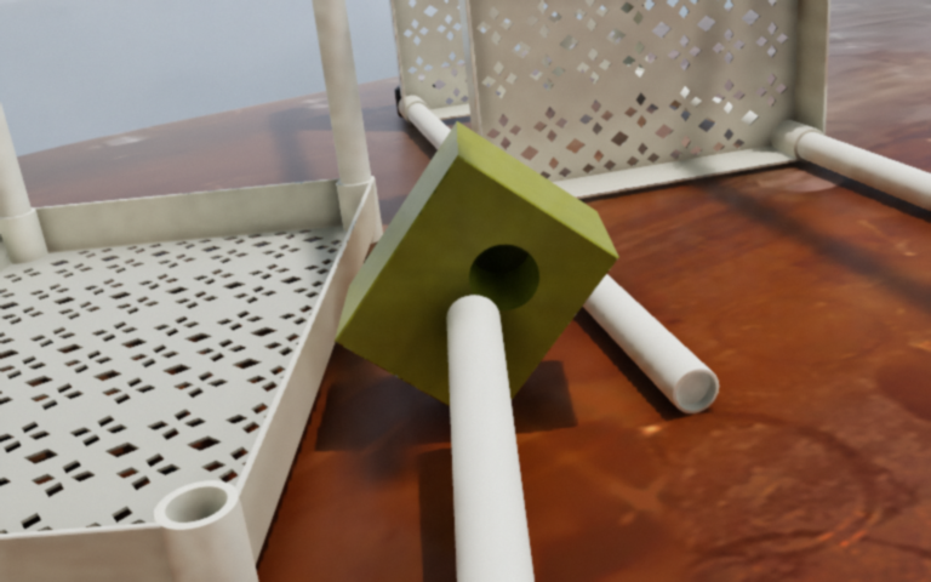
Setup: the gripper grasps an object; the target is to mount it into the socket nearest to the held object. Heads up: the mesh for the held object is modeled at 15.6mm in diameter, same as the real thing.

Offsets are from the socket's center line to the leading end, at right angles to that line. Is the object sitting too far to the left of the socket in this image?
Yes

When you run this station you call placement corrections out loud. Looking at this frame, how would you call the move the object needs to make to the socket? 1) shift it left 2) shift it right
2
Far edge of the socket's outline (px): [507, 310]
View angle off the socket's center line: 21°
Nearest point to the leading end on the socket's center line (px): [505, 286]
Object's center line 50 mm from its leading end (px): [482, 423]
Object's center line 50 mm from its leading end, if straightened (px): [477, 398]
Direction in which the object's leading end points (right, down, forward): [-0.04, -0.50, 0.86]

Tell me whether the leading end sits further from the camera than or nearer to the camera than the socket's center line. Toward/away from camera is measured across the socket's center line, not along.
Further
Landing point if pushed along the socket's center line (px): [472, 308]
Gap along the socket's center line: 6.7 mm
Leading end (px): [473, 317]
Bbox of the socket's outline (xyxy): [469, 244, 539, 310]

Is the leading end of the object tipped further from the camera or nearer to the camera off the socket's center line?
Nearer

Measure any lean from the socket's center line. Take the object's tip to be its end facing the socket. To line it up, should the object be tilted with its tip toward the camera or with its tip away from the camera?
Tilt it 9° with its tip away from the camera.
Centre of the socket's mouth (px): [504, 277]
